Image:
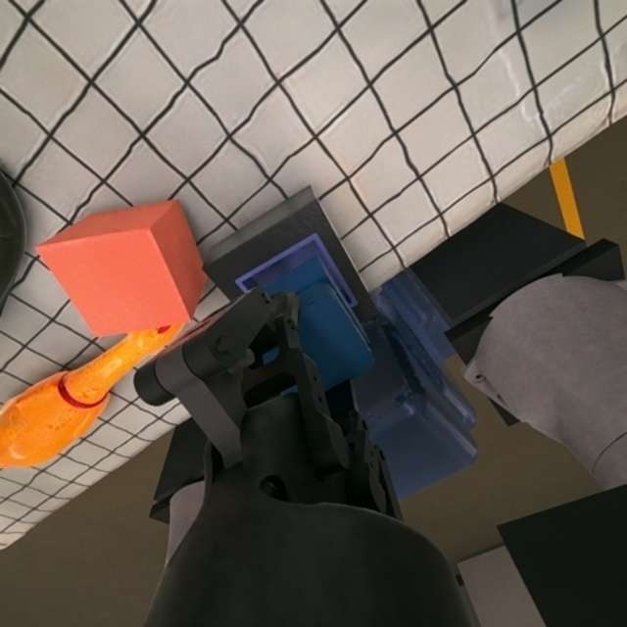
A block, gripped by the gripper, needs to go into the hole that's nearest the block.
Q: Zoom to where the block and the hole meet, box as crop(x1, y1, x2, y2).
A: crop(220, 200, 430, 410)
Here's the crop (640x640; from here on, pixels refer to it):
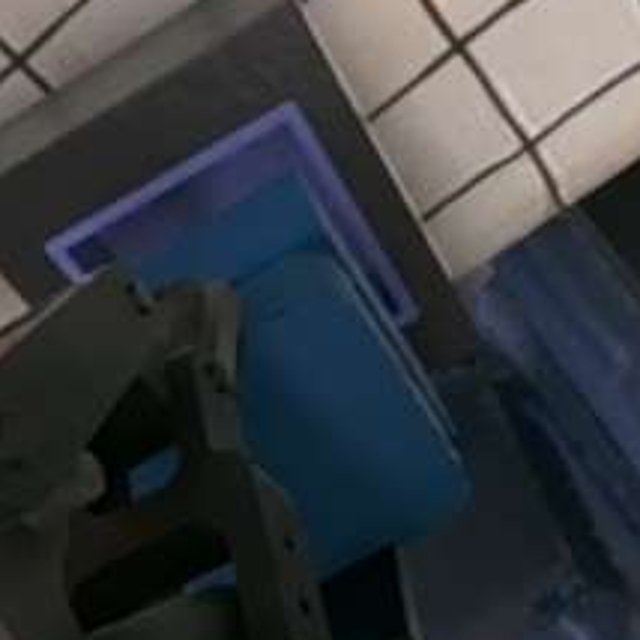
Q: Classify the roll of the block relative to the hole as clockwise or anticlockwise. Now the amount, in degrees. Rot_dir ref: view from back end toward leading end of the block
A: anticlockwise, 1 degree
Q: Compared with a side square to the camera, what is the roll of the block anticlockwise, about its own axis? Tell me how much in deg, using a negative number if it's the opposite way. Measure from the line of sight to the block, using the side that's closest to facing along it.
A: 21
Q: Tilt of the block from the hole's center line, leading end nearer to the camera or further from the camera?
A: further
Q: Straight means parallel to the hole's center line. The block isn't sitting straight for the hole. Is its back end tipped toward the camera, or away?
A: Toward
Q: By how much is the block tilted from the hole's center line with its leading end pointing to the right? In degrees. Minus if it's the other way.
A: -2
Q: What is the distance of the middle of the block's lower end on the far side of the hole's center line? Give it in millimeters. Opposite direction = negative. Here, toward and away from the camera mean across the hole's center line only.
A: 0.7
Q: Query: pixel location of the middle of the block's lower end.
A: x=250, y=336
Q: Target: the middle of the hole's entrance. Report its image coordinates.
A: x=240, y=282
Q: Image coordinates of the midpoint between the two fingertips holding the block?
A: x=272, y=440
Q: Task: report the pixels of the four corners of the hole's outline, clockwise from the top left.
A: x=63, y=249, x=286, y=119, x=403, y=312, x=202, y=417
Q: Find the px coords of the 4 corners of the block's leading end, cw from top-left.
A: x=67, y=306, x=294, y=164, x=419, y=362, x=213, y=482
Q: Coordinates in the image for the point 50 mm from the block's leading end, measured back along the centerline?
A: x=276, y=453
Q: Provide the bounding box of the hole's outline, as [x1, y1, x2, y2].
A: [63, 119, 403, 417]
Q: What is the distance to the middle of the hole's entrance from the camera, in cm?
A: 25.2 cm
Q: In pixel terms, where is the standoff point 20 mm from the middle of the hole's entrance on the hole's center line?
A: x=245, y=323
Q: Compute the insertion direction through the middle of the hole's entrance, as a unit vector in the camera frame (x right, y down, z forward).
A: [-0.10, -0.56, 0.82]
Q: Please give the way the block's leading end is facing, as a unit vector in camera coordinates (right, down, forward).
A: [-0.13, -0.46, 0.88]
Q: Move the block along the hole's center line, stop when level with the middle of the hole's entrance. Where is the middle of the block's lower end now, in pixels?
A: x=244, y=284
